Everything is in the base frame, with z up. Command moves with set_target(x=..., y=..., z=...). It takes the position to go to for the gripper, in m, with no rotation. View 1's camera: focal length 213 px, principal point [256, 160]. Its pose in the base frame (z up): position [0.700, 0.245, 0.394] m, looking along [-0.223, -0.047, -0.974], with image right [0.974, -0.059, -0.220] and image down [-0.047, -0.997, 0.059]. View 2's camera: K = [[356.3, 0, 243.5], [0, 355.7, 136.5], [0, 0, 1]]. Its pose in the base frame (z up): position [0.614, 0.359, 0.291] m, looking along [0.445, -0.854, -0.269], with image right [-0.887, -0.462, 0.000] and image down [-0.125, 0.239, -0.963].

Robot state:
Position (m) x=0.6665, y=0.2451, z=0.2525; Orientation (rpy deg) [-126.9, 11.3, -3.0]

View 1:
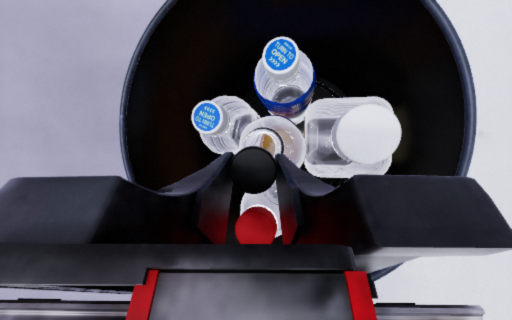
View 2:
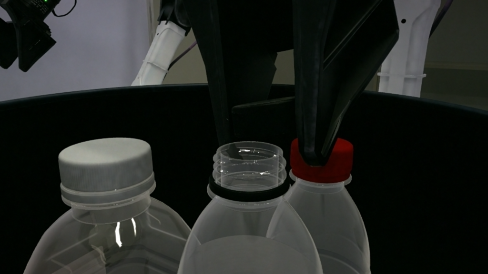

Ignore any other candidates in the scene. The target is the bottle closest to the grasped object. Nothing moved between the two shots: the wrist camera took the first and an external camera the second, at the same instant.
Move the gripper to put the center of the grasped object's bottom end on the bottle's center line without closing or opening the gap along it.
set_target(x=0.6700, y=0.2582, z=0.2525)
